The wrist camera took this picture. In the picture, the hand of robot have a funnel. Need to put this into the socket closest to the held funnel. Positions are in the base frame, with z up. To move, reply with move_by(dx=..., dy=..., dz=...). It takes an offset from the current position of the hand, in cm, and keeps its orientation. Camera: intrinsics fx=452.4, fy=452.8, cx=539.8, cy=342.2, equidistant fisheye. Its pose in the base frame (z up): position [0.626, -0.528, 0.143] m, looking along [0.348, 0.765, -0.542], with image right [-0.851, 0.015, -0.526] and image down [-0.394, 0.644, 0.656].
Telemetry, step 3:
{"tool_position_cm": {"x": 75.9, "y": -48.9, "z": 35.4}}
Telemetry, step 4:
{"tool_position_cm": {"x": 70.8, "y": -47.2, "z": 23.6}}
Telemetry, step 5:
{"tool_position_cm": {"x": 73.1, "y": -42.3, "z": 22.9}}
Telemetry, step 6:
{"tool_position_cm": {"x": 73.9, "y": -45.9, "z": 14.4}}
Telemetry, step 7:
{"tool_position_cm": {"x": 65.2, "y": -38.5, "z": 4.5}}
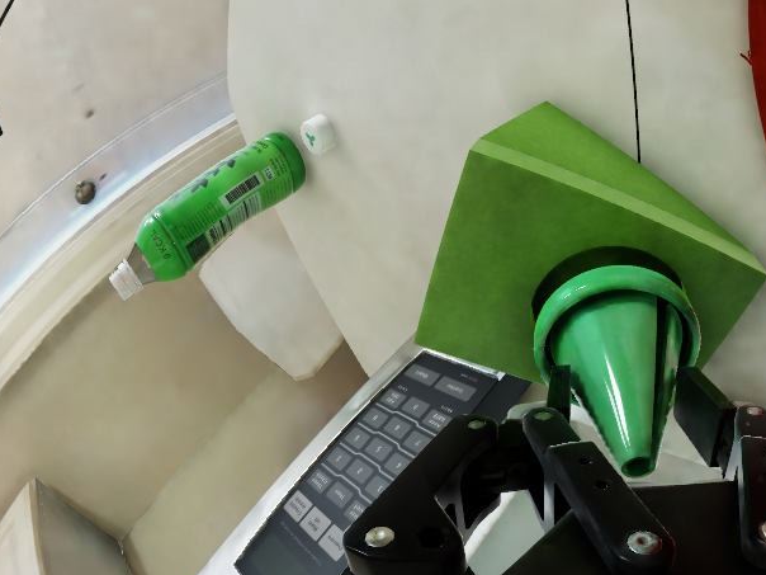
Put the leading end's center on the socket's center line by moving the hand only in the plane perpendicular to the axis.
move_by(dx=0.2, dy=-0.3, dz=0.0)
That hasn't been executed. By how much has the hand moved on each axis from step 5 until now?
{"x": -7.9, "y": 3.8, "z": -18.4}
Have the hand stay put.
move_by(dx=0.0, dy=0.0, dz=0.0)
